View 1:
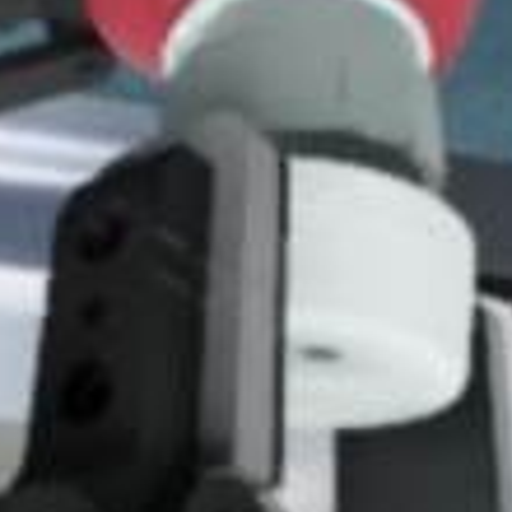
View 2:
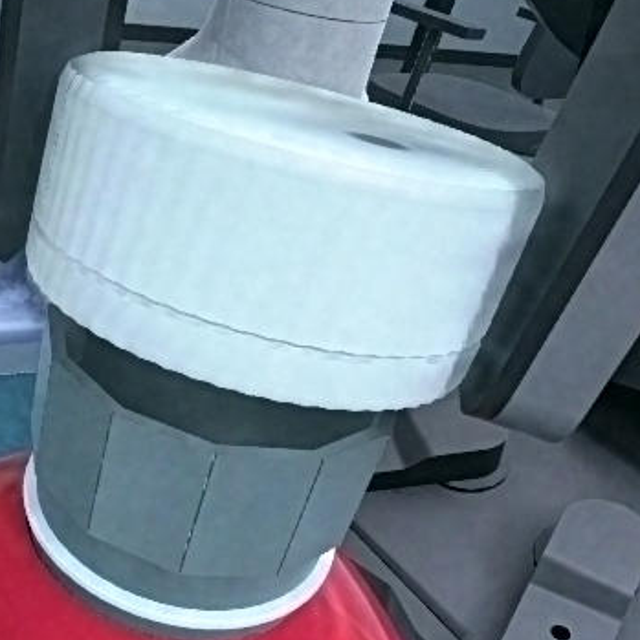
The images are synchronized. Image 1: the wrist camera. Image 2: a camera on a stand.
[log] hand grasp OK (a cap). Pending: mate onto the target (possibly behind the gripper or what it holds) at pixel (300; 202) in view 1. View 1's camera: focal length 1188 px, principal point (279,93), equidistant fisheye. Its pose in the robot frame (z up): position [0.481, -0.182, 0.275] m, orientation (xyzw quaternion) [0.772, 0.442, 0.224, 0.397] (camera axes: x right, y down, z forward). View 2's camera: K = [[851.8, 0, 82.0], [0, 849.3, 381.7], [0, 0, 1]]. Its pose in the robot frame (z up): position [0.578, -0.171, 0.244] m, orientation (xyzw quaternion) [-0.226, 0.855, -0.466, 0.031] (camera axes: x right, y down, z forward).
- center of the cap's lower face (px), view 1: (301,238)
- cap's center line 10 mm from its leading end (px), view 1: (292,316)
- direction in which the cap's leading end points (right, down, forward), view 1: [0.11, -0.85, 0.52]
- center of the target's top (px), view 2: (225,342)
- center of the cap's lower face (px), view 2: (240,298)
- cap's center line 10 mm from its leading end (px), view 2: (273,195)
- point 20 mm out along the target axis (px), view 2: (285,143)
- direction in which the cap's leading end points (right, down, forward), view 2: [-0.20, 0.87, 0.45]
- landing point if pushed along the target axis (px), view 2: (226,344)
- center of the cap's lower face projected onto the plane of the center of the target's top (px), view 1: (301,200)
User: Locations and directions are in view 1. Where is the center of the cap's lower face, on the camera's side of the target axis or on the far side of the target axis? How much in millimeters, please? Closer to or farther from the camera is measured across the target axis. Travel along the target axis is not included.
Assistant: 0.3 mm to the camera's side
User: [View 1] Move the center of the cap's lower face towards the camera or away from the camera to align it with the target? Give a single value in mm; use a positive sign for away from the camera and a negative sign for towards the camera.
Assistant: 0.3
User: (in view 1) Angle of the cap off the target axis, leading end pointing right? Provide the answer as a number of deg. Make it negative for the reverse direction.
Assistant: 6
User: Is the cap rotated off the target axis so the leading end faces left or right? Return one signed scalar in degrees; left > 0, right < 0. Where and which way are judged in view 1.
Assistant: -6
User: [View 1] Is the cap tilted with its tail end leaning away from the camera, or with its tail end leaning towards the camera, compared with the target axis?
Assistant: away
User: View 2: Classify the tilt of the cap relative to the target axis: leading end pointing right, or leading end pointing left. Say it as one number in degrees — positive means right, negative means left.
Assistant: -1
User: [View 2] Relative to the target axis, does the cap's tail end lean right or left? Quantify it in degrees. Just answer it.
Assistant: 1° right
